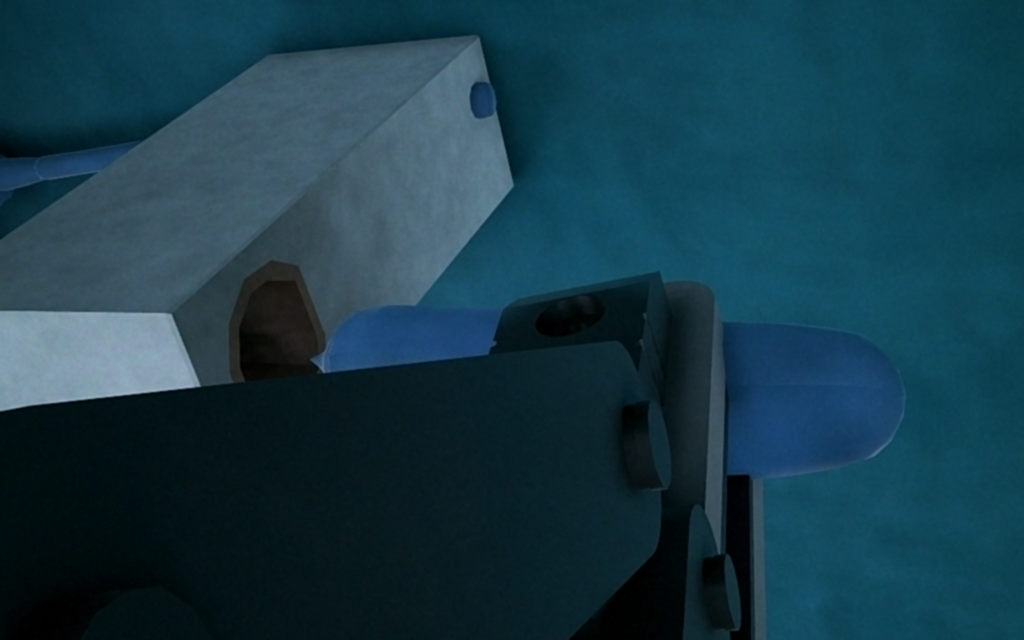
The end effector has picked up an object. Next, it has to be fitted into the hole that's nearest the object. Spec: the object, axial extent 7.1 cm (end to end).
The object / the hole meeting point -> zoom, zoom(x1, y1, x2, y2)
zoom(120, 200, 390, 470)
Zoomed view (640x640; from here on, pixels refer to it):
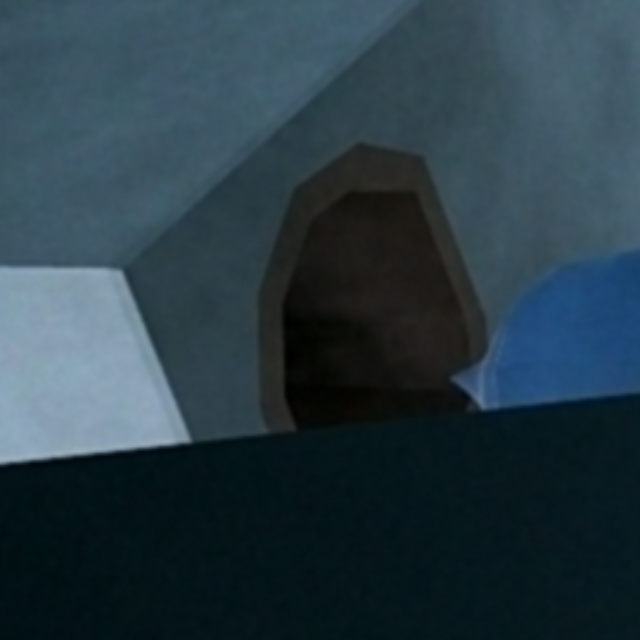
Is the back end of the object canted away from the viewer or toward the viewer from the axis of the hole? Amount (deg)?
6° toward
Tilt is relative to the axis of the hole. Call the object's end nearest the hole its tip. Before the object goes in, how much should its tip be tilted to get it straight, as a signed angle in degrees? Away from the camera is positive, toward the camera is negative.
-6°
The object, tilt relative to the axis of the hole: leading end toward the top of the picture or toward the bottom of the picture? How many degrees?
3° up
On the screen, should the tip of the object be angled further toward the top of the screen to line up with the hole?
No
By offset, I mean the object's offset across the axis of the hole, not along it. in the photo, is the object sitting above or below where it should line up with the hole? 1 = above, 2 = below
2
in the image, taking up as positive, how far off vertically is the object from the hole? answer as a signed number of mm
-2 mm
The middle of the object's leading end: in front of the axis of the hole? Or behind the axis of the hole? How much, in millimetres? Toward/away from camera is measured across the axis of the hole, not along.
4 mm in front
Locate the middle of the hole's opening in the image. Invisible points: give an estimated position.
[382, 343]
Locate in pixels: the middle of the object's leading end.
[449, 378]
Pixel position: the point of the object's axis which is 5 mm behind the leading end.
[525, 386]
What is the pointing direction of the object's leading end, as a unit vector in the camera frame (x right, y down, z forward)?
[-0.86, -0.07, 0.51]
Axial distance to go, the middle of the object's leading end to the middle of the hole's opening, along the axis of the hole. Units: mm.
7 mm
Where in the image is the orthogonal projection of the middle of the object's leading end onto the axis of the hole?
[494, 346]
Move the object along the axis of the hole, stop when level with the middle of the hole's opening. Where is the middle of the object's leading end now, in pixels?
[335, 374]
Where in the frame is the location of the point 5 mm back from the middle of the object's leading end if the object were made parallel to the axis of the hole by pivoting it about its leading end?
[532, 380]
